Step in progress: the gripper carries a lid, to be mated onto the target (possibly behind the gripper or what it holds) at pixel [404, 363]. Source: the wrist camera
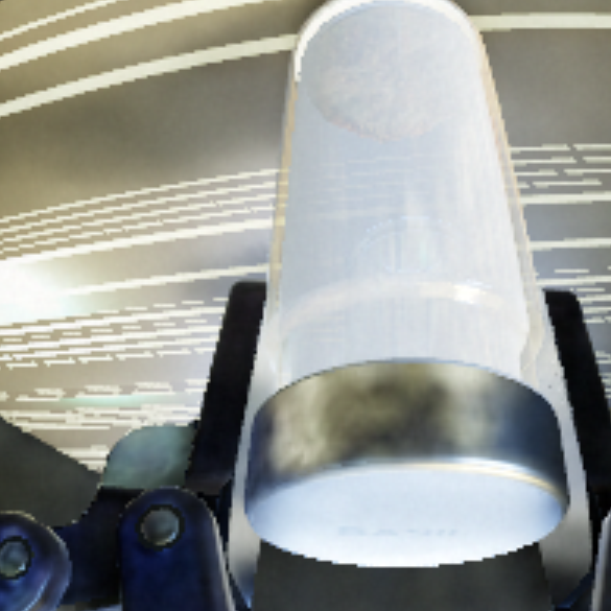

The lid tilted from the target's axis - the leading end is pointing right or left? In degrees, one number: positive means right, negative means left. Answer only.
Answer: 1
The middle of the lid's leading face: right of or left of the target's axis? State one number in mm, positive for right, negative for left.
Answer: 0
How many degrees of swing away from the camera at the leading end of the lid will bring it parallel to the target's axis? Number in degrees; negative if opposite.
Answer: -8
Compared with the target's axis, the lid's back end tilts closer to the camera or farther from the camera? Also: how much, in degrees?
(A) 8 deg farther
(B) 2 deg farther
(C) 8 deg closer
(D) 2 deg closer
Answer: C
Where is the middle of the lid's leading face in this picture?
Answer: (405, 440)
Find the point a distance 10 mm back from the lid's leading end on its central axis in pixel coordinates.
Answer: (406, 505)
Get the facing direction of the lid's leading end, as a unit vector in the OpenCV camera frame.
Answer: [-0.01, -0.83, 0.56]
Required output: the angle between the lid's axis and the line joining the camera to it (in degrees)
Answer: 64 deg
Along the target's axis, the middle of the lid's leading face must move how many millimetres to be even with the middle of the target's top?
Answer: 12 mm
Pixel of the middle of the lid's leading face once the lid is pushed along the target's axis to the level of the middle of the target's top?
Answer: (401, 363)
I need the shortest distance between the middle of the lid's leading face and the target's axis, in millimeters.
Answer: 0 mm
